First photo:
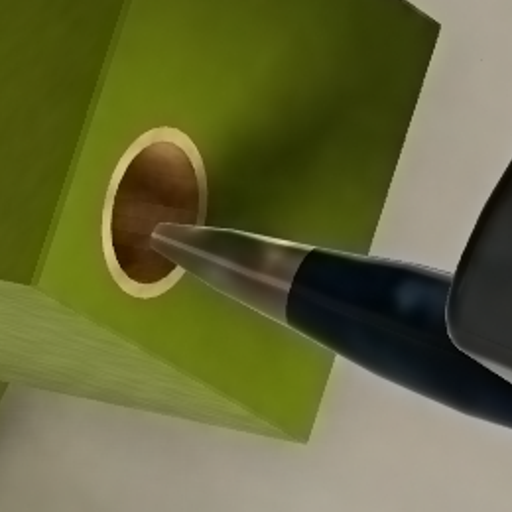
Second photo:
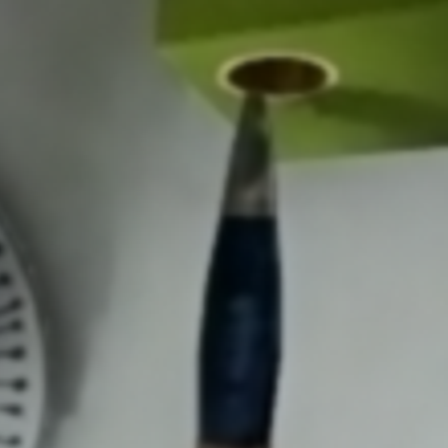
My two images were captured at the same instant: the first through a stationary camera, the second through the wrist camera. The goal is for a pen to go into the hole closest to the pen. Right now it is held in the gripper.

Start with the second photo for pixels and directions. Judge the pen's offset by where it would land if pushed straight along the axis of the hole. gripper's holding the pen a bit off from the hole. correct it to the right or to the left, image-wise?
to the right
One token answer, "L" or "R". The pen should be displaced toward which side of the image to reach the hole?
R
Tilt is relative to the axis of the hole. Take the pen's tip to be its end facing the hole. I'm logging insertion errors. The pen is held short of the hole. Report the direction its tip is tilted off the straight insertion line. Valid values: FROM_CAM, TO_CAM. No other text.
TO_CAM
